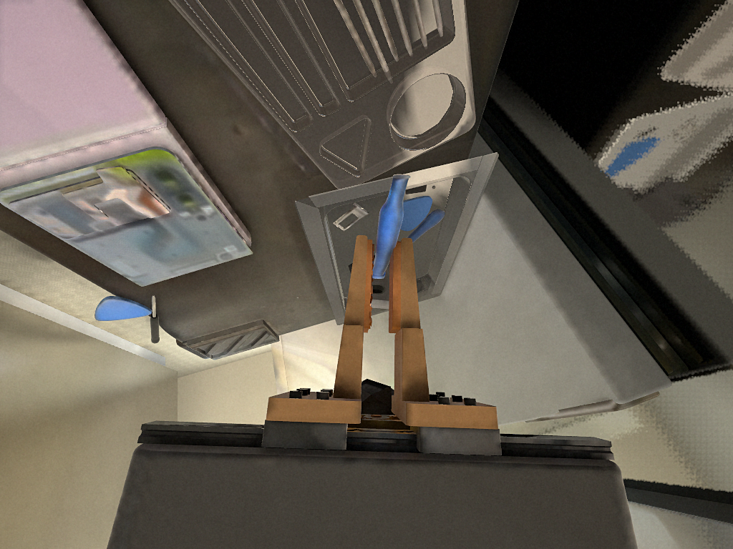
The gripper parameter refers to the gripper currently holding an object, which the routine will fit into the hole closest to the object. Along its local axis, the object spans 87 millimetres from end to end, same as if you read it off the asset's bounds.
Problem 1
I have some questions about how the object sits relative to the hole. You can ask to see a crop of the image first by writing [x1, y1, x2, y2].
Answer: [310, 240, 410, 340]
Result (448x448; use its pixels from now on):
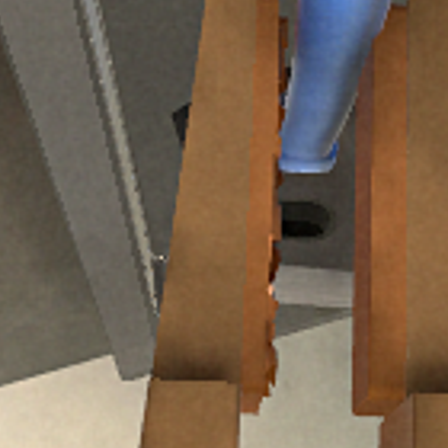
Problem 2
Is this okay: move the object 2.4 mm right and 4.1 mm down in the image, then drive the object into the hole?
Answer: Not yet. That move goes the wrong way. Shift the object 2.4 mm right and 4.1 mm up in the image. Then slide it straight in.
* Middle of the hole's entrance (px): (298, 219)
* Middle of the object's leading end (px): (297, 165)
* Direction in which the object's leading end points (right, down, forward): [-0.04, 0.30, 0.95]
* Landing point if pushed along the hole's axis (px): (282, 245)
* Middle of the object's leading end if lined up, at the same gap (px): (317, 132)
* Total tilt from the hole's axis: 1°
